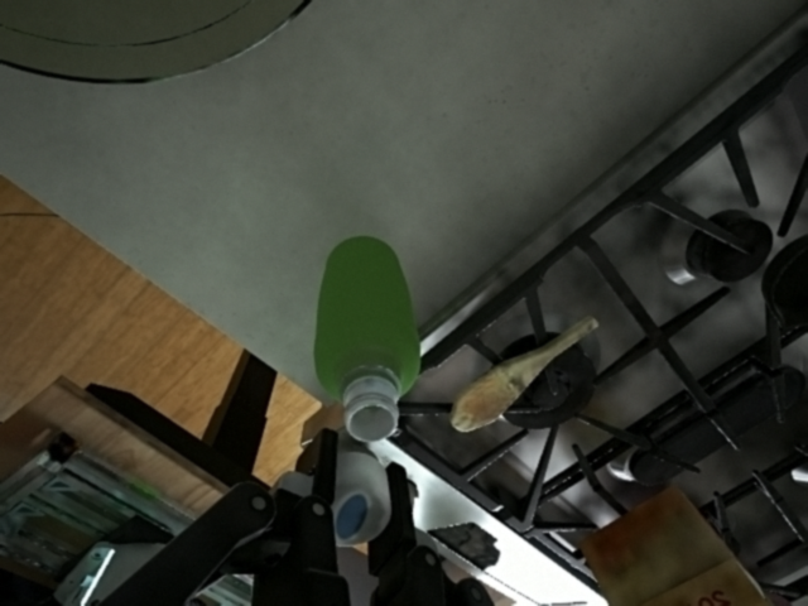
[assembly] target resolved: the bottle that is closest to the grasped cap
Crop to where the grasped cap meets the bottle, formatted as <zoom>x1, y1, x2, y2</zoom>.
<zoom>240, 350, 480, 590</zoom>
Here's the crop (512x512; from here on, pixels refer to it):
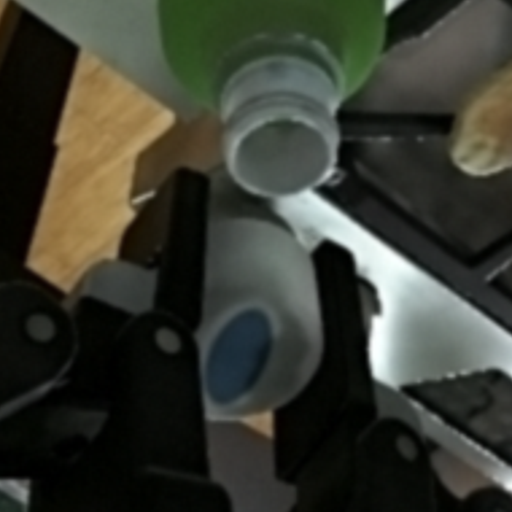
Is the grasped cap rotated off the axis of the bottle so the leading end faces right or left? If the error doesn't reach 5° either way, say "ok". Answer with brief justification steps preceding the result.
Leading end at (234, 285)
10 mm back along its center line: (236, 325)
If it were straight, that would be at (234, 331)
The difference has a component of 2.5 px right
At about 5.72 px/mm, that's 2.5 / 5.72 = 0.4 mm
Its back end leans asin(0.4 / 10) = 2° that way, so its leading end points left
Final answer: ok
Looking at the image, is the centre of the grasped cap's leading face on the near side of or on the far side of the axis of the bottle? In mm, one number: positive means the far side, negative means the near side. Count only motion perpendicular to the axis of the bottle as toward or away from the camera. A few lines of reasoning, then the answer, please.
Leading end at (234, 285), bottle at (281, 157)
Gap along the axis ≈ 40.8 mm
Pushed straight on, it lands at (237, 136)
Its miss has a component of 23.0 px to the near side
Scale that way ≈ 3.37 px/mm
Offset = 23.0 / 3.37 = 6.8 mm
Final answer: -6.8
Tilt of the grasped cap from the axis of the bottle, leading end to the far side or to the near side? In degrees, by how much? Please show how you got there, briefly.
If it were straight, the grasped cap would be seen about 50° from end-on
It's seen about 42° from end-on
Its back end leans 50 - 42 = 8° to the near side, so its leading end points to the far side
Final answer: Far side, 8°
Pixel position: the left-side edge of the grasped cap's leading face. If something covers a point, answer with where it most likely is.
(152, 292)
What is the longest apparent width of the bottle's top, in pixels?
112 px
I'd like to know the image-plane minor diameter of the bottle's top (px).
85 px
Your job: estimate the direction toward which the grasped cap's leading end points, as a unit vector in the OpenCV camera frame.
[-0.15, -0.32, 0.94]
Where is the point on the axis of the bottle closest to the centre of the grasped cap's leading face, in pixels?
(289, 307)
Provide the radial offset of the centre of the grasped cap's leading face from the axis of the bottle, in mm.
12.2 mm
